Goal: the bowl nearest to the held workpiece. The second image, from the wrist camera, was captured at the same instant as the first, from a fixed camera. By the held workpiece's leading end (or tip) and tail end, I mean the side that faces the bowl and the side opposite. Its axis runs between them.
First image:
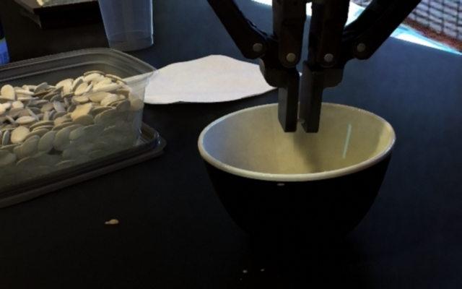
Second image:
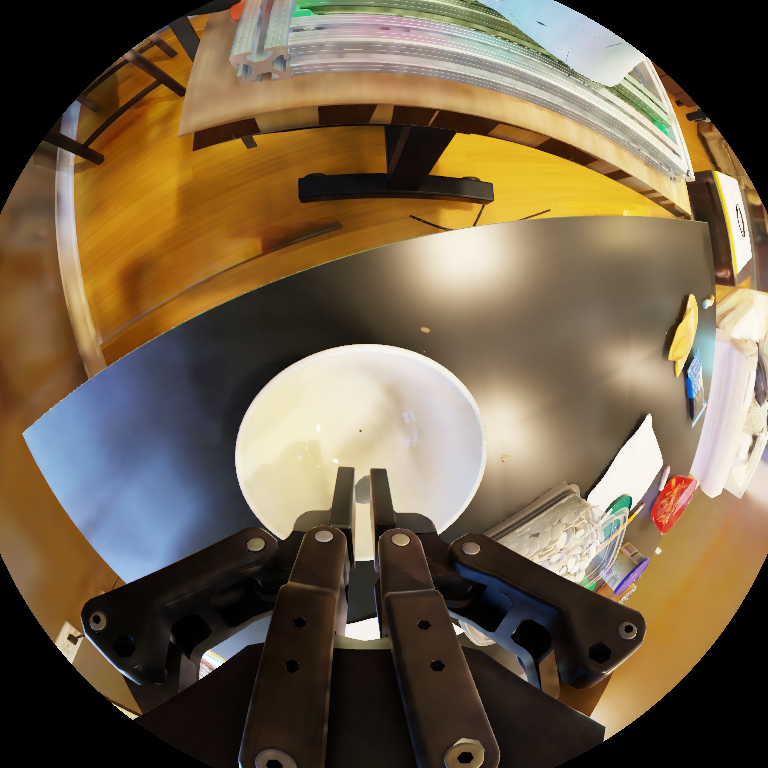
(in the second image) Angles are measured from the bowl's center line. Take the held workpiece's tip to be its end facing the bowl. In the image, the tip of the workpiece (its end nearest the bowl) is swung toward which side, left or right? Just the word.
right
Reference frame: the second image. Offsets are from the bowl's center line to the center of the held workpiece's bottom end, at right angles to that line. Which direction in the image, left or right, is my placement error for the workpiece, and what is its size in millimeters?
Left, 0.7 mm
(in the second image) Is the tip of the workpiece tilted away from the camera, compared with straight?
No
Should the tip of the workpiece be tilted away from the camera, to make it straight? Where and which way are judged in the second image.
Yes
